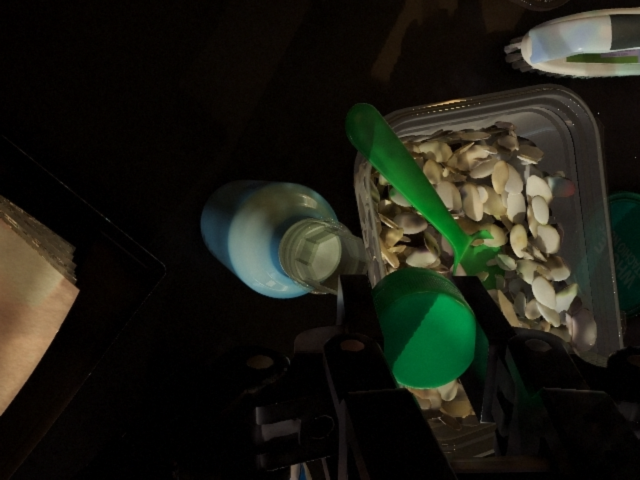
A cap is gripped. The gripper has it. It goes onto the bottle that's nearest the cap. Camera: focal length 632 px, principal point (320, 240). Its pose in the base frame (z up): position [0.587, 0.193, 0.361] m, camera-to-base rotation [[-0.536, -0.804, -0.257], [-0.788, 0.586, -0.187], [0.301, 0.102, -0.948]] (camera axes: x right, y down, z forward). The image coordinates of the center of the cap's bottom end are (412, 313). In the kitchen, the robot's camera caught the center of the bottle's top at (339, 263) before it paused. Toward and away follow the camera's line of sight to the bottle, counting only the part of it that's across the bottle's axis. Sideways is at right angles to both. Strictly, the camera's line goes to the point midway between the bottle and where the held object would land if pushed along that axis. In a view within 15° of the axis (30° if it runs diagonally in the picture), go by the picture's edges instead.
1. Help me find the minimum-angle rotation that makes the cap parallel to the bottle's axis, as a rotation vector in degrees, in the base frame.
[17, -2, 0]
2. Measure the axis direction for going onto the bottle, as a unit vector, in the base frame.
[0.00, 0.00, -1.00]
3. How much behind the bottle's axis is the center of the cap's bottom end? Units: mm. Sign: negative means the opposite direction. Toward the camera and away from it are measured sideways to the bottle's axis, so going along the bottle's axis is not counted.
+9.3
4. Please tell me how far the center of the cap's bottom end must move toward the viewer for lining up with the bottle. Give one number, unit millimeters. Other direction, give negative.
+9.3
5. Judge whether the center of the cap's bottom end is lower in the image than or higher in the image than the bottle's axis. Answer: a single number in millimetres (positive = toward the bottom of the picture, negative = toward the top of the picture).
+4.3
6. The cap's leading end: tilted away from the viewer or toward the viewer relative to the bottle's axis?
away
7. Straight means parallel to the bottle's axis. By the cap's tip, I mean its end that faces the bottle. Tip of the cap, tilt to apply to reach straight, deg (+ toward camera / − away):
11°
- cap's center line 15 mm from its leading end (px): (423, 335)
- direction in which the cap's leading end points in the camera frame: [-0.04, -0.24, 0.97]
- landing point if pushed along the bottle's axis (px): (358, 287)
